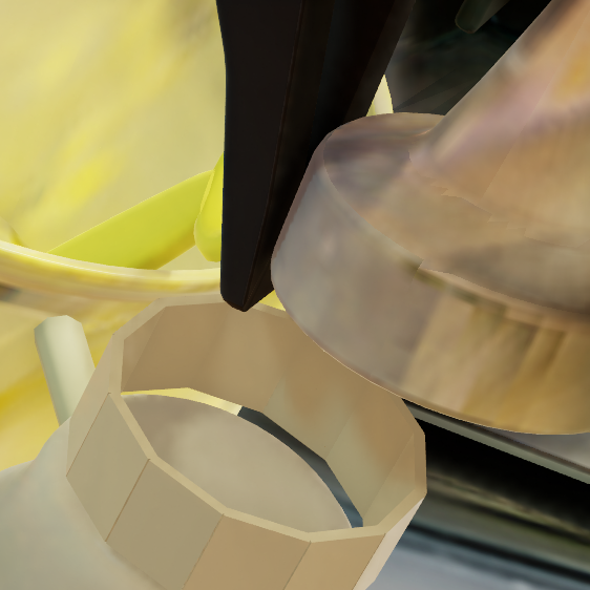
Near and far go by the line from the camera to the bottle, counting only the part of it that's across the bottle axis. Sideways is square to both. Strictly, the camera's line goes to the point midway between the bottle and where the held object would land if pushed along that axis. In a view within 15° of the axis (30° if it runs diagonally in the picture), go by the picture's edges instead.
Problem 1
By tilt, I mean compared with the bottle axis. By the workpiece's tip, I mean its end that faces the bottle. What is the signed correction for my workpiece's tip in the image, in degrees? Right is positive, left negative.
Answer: -8°
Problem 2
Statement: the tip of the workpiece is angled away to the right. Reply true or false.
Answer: true
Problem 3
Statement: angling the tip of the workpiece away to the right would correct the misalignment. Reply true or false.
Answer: false
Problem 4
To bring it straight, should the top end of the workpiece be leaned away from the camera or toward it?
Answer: Lean it 6 degrees toward the camera.
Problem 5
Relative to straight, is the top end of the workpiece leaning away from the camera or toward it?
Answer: It leans 6 degrees away from the camera.
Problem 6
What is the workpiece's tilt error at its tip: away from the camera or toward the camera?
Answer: The tip is off by 6° toward the camera.
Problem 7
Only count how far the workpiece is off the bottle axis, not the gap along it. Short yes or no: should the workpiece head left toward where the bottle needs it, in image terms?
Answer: Yes
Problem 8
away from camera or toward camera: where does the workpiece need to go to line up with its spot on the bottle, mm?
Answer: toward camera, 11.2 mm
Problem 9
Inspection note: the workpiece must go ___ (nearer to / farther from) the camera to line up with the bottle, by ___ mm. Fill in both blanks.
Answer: Nearer to, 11.2 mm
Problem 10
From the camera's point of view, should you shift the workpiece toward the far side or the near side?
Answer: The near side
